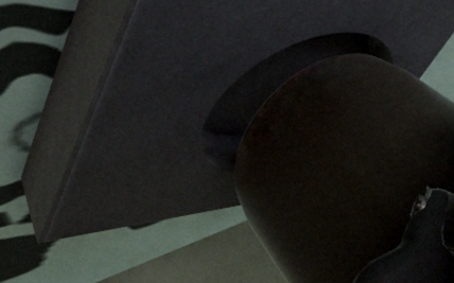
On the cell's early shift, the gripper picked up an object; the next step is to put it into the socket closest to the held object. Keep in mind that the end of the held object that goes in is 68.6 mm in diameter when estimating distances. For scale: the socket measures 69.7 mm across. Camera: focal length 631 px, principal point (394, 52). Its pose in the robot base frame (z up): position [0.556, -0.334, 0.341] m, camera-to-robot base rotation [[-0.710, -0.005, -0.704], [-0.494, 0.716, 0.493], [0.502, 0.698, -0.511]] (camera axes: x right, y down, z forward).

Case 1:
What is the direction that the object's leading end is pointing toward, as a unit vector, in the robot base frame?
[0.01, 0.28, -0.96]
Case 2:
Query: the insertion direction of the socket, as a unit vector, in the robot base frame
[0.00, 0.00, -1.00]
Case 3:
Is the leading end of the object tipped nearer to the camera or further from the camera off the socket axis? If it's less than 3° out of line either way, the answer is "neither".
further
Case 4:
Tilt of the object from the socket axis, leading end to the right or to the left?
left
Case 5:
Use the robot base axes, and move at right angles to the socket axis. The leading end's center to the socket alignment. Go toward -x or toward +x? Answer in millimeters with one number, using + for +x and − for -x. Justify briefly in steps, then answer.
Move to the right ≈ -0.3 mm, along [-0.72, -0.69, 0.00]
Move further from the camera ≈ 0.3 mm, along [-0.69, 0.72, 0.00]
x: -0.3 × -0.72 + 0.3 × -0.69 = 0.0 mm
=> 0.0
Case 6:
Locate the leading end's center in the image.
(321, 137)
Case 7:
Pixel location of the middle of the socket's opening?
(303, 108)
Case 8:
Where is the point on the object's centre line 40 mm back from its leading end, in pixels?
(399, 214)
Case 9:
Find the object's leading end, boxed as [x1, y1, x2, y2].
[232, 51, 397, 216]
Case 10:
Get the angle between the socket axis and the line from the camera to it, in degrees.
59°
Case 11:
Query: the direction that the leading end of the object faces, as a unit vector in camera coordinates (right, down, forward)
[-0.63, -0.47, 0.62]
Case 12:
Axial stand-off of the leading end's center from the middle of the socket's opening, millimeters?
13.1 mm
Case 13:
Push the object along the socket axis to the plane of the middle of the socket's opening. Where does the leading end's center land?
(304, 107)
